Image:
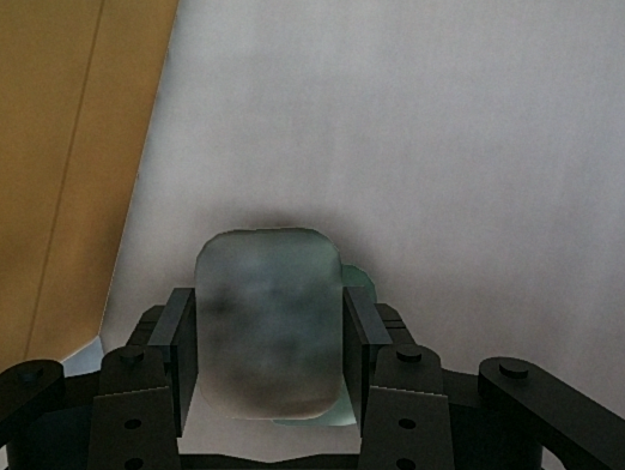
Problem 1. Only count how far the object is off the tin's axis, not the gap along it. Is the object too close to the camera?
Yes.
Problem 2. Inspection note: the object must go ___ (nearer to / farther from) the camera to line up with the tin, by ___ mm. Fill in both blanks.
Farther from, 18.8 mm
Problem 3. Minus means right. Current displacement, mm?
12.4 mm
